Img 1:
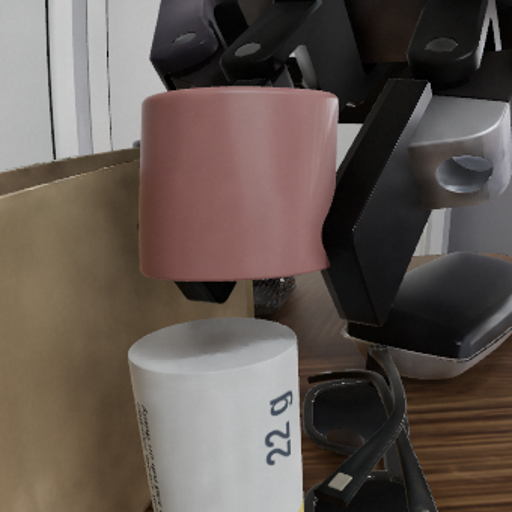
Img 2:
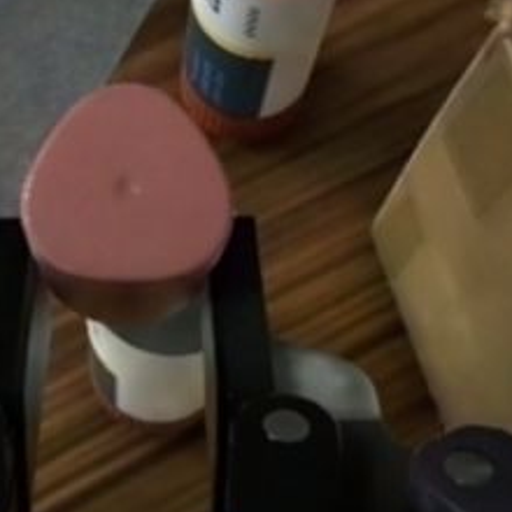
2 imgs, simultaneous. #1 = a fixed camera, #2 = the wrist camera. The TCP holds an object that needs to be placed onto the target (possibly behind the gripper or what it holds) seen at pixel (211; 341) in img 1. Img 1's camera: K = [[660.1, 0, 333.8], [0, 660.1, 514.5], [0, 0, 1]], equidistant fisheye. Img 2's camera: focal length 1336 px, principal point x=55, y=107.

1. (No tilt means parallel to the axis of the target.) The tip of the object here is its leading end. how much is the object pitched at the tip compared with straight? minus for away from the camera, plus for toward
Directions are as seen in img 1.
+3°

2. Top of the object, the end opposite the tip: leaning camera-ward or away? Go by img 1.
Away

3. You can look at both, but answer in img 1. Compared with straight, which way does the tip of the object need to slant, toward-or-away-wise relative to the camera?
Away from the camera

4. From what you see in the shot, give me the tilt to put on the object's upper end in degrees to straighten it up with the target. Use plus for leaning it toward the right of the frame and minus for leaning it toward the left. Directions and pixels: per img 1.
-2°

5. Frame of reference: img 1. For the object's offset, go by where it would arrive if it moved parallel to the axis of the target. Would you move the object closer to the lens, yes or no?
No

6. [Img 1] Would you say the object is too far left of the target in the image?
No
